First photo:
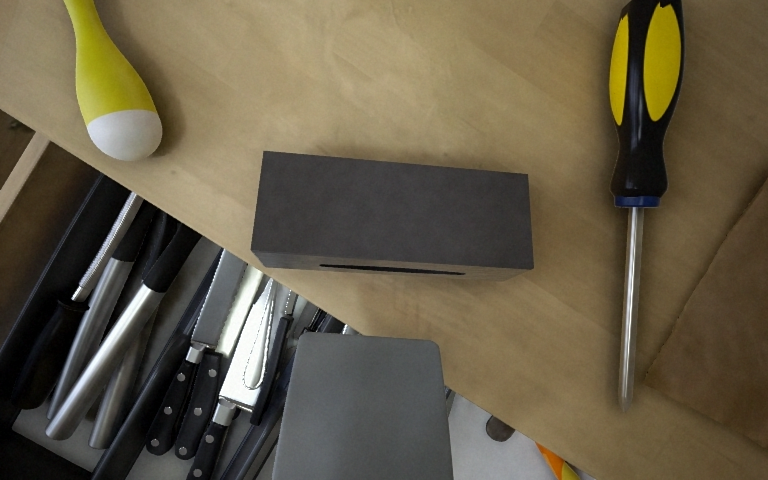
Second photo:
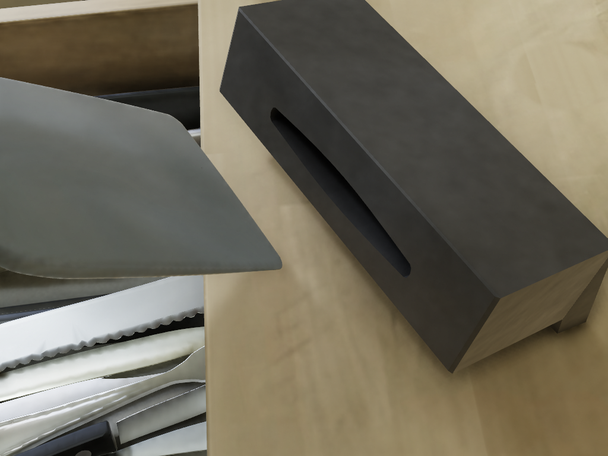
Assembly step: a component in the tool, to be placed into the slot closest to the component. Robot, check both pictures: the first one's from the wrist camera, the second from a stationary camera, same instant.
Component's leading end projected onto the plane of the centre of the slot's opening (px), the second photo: x=318, y=162
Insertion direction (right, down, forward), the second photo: [0.80, -0.26, 0.54]
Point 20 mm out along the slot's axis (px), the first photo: x=392, y=319
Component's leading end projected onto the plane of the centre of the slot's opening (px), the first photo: x=373, y=268
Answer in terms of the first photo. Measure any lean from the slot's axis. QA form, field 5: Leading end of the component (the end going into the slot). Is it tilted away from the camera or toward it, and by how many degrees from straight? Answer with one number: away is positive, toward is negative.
23°
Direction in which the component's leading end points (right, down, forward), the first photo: [0.01, -0.78, 0.62]
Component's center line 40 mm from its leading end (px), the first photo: x=366, y=449
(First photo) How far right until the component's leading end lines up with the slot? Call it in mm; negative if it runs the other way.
8.4
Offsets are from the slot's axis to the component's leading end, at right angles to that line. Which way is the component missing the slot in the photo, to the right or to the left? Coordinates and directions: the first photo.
It's missing it to the left.
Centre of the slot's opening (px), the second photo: x=336, y=187
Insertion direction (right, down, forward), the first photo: [0.04, -0.96, 0.27]
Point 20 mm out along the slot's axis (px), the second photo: x=270, y=207
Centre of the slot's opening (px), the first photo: x=393, y=269
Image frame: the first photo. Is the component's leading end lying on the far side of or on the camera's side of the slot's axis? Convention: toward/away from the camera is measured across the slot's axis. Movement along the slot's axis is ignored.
Camera's side
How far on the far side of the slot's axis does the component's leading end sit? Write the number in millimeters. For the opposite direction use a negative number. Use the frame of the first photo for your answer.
-1.8
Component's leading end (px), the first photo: x=370, y=335
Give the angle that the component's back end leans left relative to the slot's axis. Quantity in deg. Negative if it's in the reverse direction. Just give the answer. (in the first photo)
-1
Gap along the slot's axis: 26.8 mm
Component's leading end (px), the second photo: x=228, y=187
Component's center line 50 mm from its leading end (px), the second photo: x=46, y=171
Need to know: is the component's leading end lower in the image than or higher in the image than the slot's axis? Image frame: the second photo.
Higher
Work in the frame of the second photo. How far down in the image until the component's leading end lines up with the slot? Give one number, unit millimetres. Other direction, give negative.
7.3
